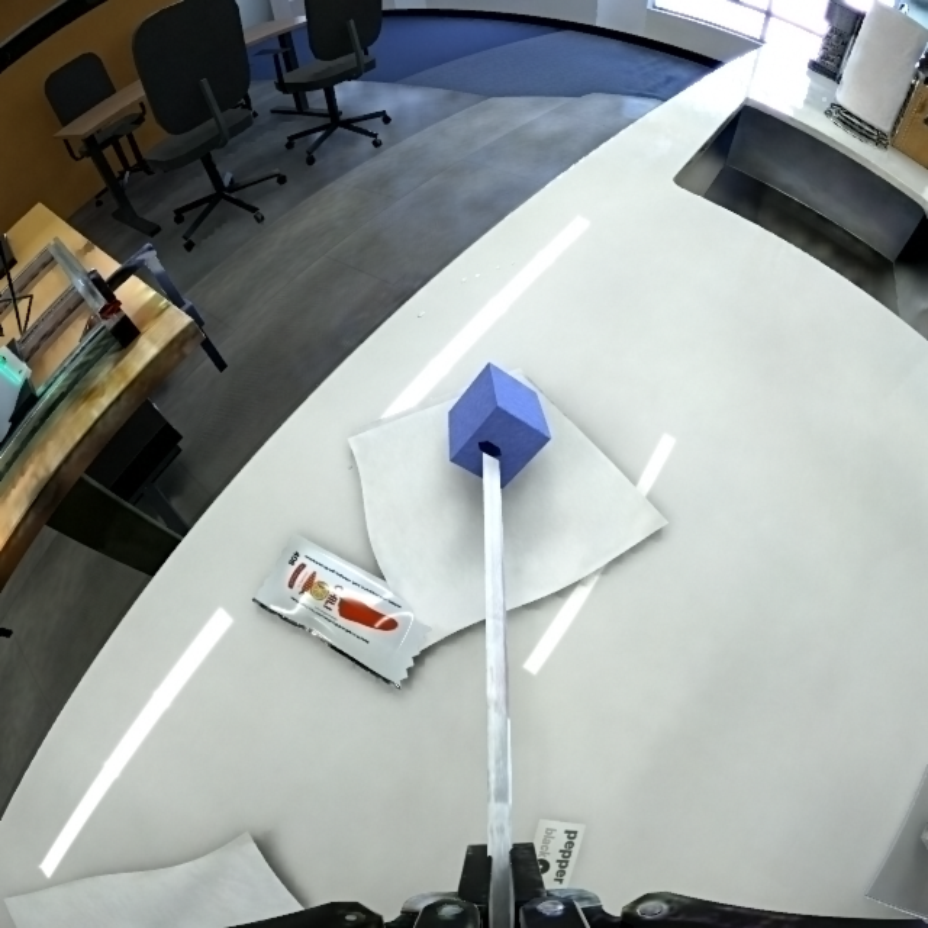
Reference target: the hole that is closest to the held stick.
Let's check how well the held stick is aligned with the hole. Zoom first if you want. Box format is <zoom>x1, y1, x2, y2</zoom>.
<zoom>420, 400, 570, 550</zoom>
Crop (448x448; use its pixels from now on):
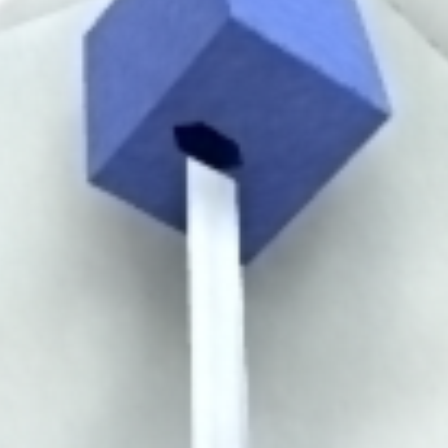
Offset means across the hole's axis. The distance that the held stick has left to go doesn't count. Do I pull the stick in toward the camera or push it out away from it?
Push it out away from the camera, 2.3 mm.
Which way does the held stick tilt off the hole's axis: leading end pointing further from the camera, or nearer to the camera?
Nearer
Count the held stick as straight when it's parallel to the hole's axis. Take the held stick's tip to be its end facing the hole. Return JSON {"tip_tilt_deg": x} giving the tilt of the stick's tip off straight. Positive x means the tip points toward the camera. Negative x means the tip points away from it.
{"tip_tilt_deg": 7}
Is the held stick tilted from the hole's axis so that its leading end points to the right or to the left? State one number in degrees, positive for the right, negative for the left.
4
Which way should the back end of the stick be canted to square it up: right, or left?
It should be canted right.
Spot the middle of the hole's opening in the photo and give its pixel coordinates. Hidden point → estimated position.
(208, 146)
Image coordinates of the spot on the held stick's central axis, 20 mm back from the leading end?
(215, 278)
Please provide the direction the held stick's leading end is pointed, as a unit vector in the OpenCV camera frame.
[0.01, -0.72, 0.70]
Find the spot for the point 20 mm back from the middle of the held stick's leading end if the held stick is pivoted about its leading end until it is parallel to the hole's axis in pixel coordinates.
(224, 263)
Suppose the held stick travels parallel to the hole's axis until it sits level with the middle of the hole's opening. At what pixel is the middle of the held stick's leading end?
(206, 134)
